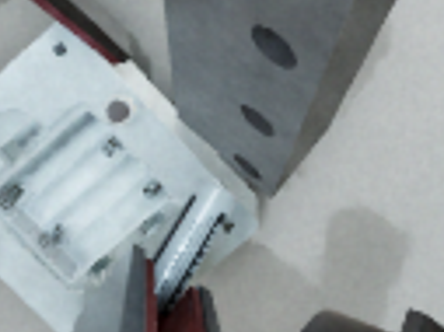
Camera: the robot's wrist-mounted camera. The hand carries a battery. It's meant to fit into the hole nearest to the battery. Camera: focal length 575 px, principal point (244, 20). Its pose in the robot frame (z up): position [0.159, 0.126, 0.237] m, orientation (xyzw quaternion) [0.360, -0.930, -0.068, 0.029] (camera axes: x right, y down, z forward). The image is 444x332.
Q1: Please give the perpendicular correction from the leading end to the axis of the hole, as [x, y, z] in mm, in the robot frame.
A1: [4.6, -2.0, 2.5]
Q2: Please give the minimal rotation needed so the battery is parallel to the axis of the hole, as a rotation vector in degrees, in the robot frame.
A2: [6, 6, -10]
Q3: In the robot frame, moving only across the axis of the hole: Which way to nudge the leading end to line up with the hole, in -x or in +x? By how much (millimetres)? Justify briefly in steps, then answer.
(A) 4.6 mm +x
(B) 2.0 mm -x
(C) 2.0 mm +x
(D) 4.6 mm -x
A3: Move right ≈ -3.8 mm, along [-0.97, -0.04, 0.24]
Move away from the camera ≈ -4.1 mm, along [-0.23, 0.52, -0.83]
x: -3.8 × -0.97 + -4.1 × -0.23 = 4.6 mm
Answer: A
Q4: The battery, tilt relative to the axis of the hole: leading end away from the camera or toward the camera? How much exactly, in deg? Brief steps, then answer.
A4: If it were straight, the battery would be seen about 78° from end-on
It's seen about 87° from end-on
Its tail end leans 87 - 78 = 9° away from the camera, so its leading end points toward the camera
Answer: 9° toward
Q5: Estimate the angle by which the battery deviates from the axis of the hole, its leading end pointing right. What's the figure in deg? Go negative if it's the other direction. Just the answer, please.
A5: -10
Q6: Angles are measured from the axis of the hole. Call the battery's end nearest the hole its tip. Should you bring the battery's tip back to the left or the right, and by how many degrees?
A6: The right, 10°
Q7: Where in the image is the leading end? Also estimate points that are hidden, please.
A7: (220, 186)
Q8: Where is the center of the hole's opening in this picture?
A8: (257, 121)
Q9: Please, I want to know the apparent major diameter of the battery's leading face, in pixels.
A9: 42
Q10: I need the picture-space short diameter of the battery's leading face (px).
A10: 2
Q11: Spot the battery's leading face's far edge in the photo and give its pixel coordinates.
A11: (219, 187)
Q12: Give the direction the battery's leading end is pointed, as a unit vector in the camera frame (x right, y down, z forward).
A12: [0.52, -0.80, 0.31]
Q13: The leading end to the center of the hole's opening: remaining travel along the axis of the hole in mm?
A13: 17.1 mm
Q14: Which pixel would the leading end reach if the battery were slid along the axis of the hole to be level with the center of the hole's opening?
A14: (265, 135)
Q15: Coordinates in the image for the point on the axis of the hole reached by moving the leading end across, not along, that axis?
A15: (211, 173)
